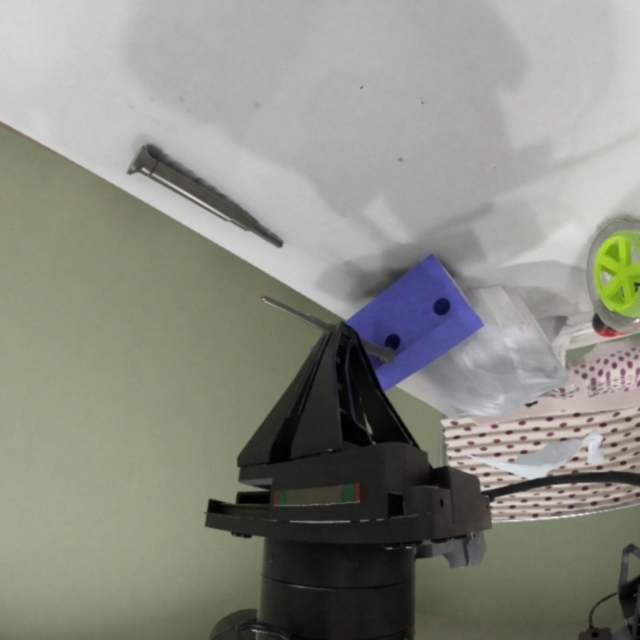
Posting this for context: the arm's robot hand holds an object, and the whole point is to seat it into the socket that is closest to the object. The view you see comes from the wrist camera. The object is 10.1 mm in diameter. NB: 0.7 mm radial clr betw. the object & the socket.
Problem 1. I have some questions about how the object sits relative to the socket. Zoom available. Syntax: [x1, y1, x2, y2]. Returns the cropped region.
[310, 300, 410, 400]
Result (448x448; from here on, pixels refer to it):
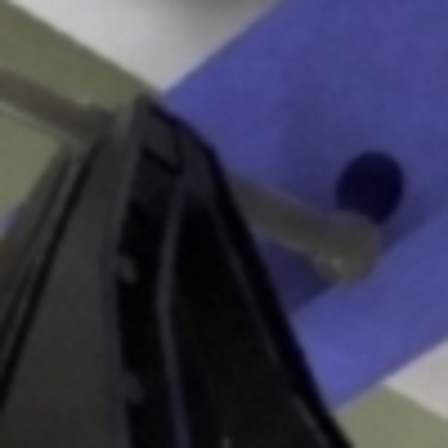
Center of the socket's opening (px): (369, 189)
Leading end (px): (351, 250)
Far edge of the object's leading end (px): (325, 238)
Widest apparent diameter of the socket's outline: 80 px
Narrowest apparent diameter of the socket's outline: 66 px
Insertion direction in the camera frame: [0.67, 0.30, 0.69]
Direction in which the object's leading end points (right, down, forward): [0.67, 0.32, 0.67]
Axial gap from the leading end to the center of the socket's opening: 1.3 mm
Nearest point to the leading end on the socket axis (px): (365, 187)
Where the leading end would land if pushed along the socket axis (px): (356, 252)

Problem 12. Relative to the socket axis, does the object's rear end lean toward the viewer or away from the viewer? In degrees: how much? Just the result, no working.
2° away
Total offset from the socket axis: 9.2 mm
